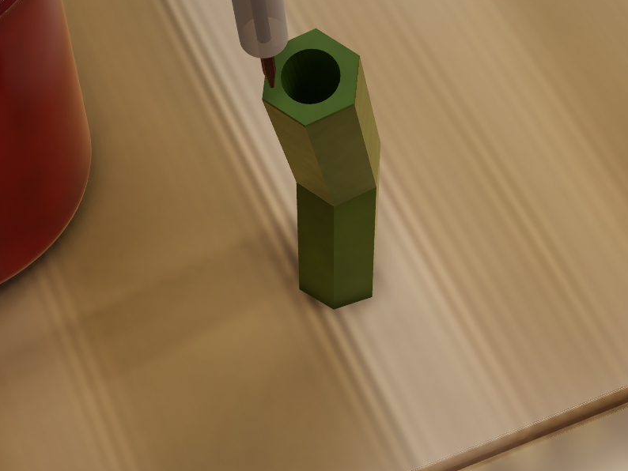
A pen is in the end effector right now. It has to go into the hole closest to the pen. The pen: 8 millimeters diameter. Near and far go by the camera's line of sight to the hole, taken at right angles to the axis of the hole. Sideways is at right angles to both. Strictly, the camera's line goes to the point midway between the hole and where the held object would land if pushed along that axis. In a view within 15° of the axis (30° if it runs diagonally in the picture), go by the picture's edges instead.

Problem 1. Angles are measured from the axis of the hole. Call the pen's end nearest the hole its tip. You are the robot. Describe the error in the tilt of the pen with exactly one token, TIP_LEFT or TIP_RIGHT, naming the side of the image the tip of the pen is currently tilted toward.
TIP_LEFT

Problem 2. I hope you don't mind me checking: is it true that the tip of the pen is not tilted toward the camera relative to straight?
No

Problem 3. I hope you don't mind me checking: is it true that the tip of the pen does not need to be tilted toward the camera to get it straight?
Yes

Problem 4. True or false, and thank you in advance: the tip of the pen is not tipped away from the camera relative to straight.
True

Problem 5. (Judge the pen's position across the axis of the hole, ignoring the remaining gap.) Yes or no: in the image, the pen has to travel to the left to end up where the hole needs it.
No

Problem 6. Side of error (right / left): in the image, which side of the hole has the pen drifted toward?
Left

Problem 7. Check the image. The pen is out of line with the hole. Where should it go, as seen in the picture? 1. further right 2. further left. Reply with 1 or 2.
1
